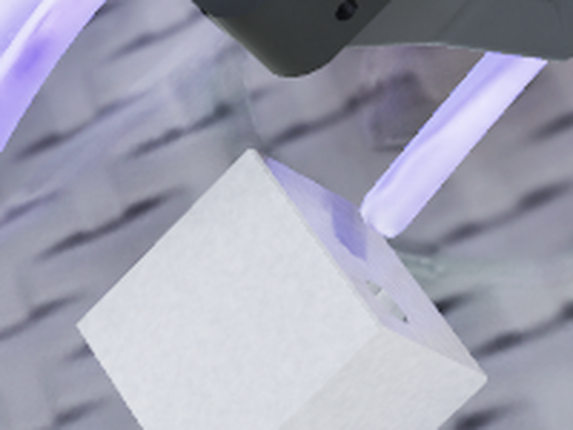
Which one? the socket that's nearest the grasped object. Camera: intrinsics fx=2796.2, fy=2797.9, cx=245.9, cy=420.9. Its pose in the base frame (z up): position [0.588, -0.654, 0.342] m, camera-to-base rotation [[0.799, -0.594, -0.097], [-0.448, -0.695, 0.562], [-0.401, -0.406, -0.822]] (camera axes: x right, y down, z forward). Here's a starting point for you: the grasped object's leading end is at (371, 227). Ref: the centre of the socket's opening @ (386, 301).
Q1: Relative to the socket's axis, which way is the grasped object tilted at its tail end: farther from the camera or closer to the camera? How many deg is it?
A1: farther, 5 degrees
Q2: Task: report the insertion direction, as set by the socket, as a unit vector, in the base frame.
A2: [-0.97, 0.00, -0.23]
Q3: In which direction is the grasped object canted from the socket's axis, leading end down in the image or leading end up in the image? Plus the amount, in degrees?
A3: down, 4 degrees
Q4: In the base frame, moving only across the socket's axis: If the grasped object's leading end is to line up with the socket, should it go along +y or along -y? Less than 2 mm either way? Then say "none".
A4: -y
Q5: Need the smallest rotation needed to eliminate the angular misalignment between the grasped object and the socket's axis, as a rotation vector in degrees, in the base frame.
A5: [1, -2, -6]
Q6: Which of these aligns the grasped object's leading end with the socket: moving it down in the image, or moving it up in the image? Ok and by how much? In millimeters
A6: down, 8.5 mm
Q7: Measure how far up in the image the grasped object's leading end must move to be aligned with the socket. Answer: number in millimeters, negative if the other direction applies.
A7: -8.5
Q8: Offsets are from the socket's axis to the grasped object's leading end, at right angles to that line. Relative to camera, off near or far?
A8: Far
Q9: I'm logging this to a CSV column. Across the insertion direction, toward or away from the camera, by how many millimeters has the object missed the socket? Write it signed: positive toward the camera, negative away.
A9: -3.9
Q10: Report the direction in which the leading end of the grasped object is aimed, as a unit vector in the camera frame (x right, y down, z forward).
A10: [-0.65, 0.73, 0.20]
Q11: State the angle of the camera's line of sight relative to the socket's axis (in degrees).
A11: 77 degrees
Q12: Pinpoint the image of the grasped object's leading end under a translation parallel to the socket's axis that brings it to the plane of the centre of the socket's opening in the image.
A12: (347, 252)
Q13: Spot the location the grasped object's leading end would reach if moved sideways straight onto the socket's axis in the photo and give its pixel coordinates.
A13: (411, 276)
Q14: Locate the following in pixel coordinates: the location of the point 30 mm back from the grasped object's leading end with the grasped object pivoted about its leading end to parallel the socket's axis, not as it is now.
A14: (528, 72)
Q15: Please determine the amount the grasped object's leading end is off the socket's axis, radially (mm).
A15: 9.4 mm
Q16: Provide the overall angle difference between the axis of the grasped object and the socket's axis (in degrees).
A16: 6 degrees
